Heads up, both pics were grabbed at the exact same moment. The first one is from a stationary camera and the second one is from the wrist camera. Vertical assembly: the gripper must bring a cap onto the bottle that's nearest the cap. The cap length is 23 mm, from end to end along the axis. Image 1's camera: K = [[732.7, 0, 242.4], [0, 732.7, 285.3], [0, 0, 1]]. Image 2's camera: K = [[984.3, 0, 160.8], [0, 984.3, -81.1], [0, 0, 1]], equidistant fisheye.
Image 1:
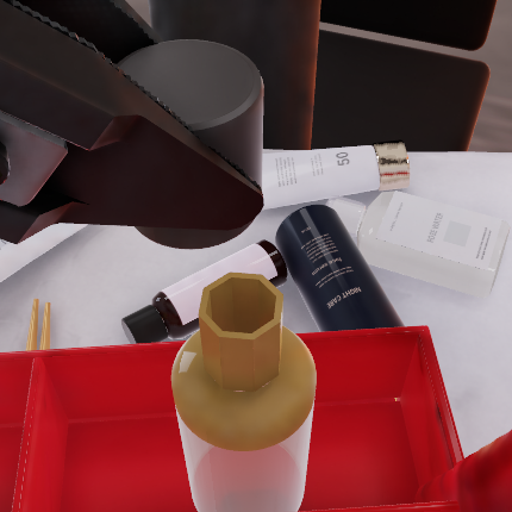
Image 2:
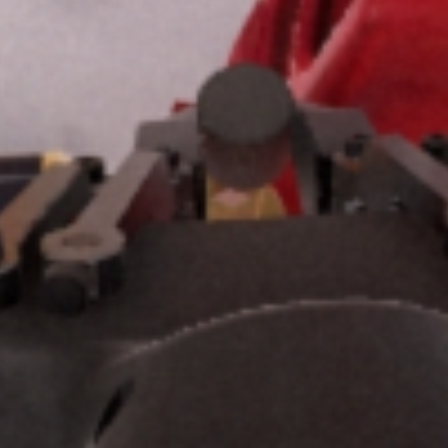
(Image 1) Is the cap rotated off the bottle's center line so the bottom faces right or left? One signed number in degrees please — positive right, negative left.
-1
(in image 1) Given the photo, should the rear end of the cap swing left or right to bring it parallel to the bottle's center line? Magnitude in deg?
left, 1 degree
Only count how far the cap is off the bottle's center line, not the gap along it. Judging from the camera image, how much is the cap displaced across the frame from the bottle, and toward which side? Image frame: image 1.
7 mm toward the left
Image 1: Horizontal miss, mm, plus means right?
-7 mm
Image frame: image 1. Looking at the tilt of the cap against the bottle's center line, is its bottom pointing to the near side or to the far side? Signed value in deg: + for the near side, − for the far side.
+1
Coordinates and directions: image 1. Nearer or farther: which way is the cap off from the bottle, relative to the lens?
Nearer
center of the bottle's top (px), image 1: (240, 304)
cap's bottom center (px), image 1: (193, 202)
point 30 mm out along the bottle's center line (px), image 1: (236, 195)
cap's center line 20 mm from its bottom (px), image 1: (185, 98)
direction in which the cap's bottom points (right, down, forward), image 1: [0.01, 0.64, 0.77]
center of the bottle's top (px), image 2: (231, 182)
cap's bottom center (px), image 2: (244, 152)
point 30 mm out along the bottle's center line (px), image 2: (233, 129)
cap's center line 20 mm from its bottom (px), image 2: (245, 109)
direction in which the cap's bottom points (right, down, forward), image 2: [0.06, 0.67, 0.74]
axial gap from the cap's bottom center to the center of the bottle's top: 33 mm
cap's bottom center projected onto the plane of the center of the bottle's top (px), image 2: (241, 208)
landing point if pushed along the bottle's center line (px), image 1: (205, 321)
